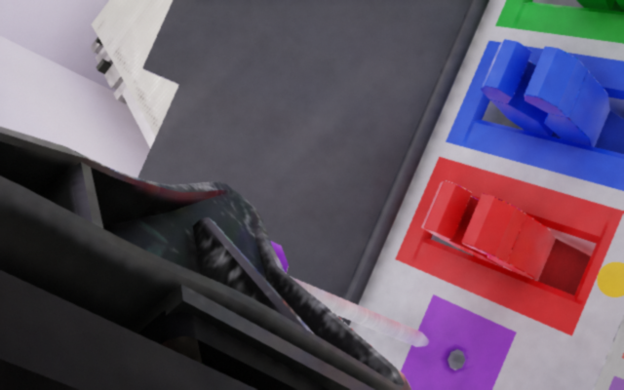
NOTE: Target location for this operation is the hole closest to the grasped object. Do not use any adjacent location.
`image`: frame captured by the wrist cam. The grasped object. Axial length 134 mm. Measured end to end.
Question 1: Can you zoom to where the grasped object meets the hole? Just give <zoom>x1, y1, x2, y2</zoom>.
<zoom>360, 270, 480, 390</zoom>
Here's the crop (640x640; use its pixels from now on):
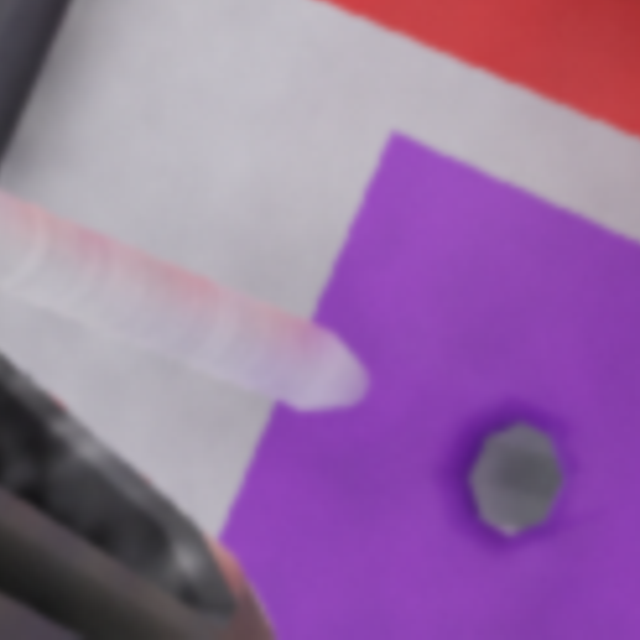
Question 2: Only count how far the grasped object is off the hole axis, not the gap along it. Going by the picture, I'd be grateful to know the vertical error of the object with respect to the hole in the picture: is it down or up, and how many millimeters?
Up, 2.7 mm
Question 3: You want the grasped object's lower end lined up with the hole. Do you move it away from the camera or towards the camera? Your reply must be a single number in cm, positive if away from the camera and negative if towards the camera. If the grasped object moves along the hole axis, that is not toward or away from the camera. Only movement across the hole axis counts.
-0.18
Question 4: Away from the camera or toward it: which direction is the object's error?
Away from the camera.
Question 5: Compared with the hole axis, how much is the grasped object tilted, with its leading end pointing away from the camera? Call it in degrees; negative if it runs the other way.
-8.5
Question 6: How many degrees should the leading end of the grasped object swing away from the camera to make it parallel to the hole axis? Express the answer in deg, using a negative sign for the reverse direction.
8.5
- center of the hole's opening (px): (499, 474)
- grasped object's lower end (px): (352, 385)
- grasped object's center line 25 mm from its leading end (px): (86, 275)
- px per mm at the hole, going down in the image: 16.0
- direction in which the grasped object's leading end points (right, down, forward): [0.70, 0.37, 0.61]
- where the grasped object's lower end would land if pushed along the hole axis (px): (485, 425)
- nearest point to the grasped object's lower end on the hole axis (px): (365, 436)
